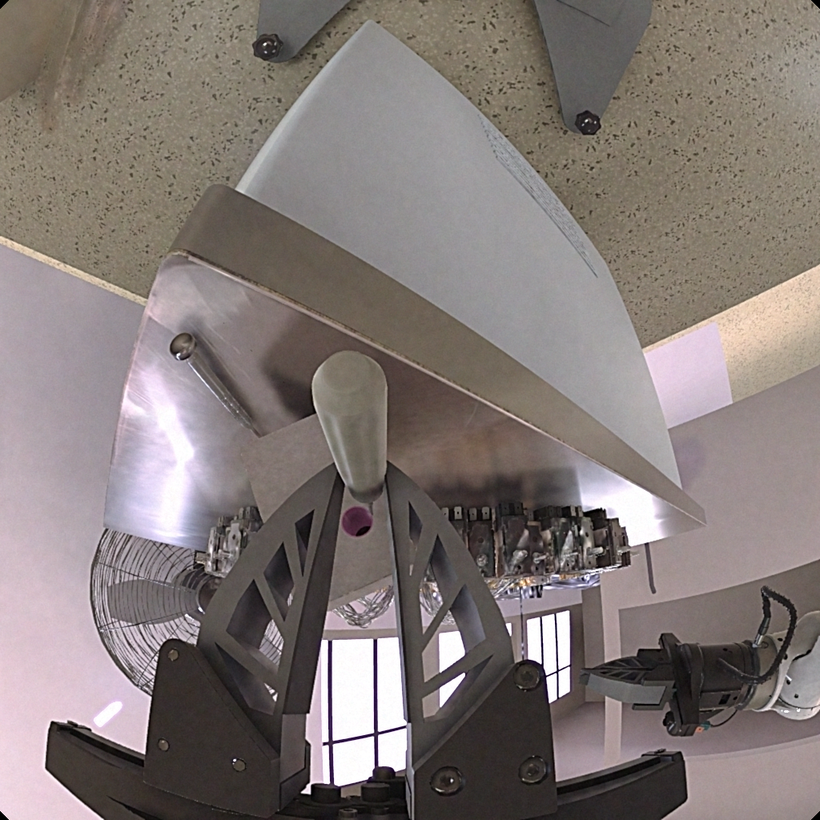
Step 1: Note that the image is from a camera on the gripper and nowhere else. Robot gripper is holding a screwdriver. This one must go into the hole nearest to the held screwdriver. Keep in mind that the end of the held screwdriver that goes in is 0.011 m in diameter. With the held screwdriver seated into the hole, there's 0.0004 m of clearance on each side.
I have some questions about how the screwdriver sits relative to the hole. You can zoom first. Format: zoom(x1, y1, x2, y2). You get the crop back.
zoom(330, 450, 440, 560)
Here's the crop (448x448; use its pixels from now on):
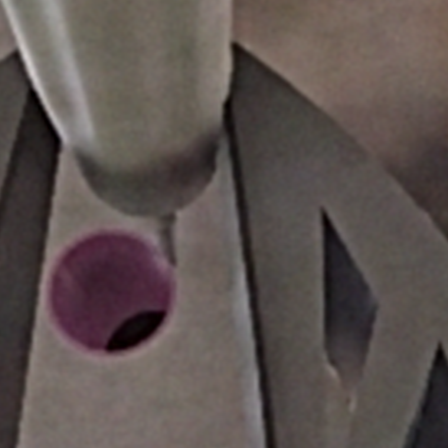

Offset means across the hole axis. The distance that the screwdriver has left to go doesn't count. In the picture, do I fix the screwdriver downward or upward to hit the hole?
Fix it downward in the picture.

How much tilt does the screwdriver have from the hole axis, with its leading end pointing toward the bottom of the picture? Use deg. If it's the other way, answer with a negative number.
0.8

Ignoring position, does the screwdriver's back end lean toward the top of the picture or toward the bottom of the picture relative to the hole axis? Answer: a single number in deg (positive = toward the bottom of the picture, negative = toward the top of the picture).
-0.8
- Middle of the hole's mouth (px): x=110, y=292
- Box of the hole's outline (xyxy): [50, 233, 171, 351]
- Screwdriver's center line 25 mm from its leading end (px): x=156, y=191
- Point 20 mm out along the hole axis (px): x=80, y=245
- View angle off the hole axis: 13.8°

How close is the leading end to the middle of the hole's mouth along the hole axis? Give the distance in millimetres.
Hard to tell from nearly end-on: roughly 0 to 8 mm. A look from the side would settle it.
